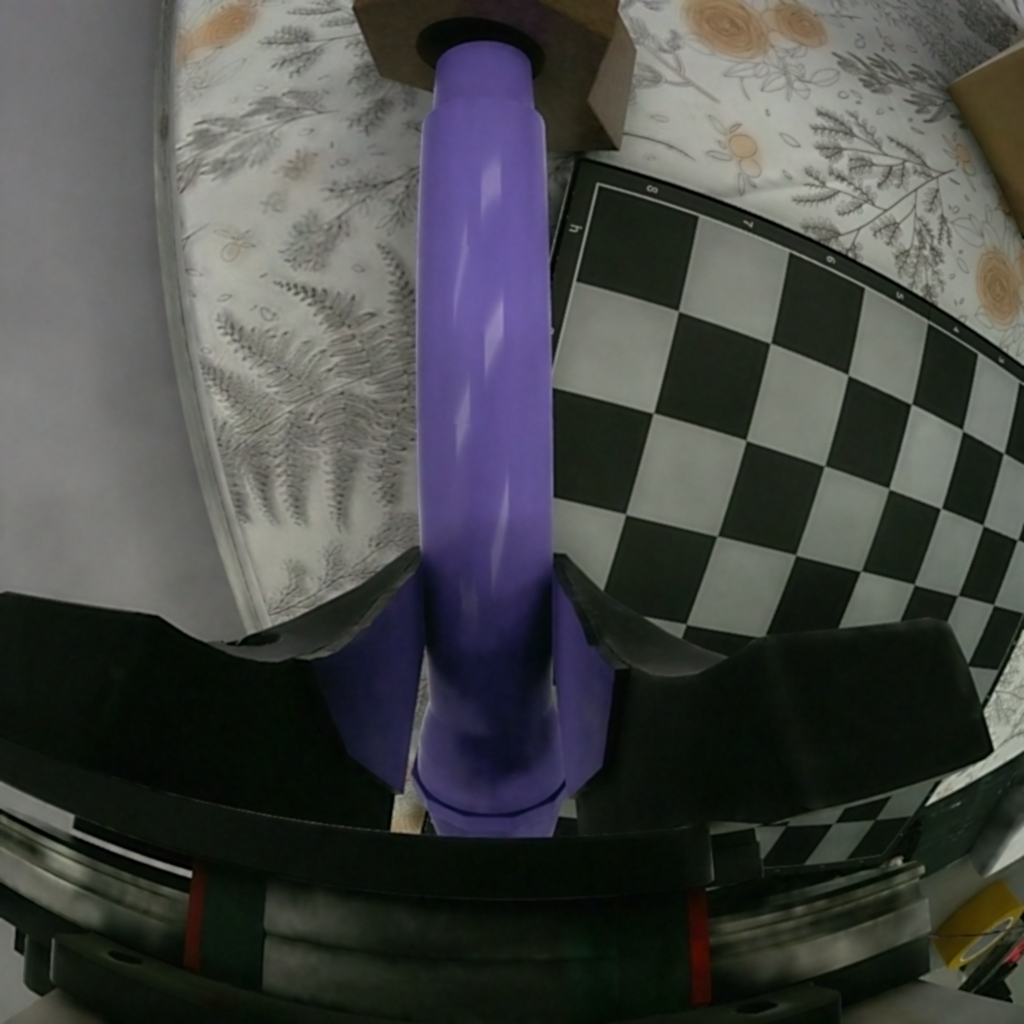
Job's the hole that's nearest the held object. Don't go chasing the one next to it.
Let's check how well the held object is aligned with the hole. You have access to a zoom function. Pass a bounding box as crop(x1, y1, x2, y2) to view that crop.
crop(230, 0, 730, 500)
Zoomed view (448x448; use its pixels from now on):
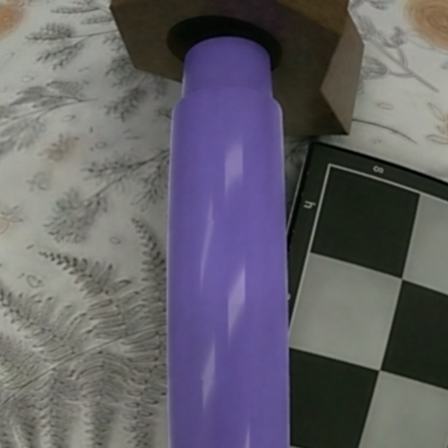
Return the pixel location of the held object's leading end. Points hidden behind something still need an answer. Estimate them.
(227, 57)
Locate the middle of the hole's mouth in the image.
(224, 48)
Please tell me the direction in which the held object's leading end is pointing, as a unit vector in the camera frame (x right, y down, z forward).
[-0.01, -0.97, -0.23]
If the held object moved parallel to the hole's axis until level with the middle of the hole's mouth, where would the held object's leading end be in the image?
(229, 50)
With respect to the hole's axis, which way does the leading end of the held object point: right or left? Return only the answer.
left
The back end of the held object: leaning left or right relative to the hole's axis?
right
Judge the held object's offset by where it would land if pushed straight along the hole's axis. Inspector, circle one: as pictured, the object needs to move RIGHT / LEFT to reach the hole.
Left
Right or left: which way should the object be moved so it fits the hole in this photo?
left
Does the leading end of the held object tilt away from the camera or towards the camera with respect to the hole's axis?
away
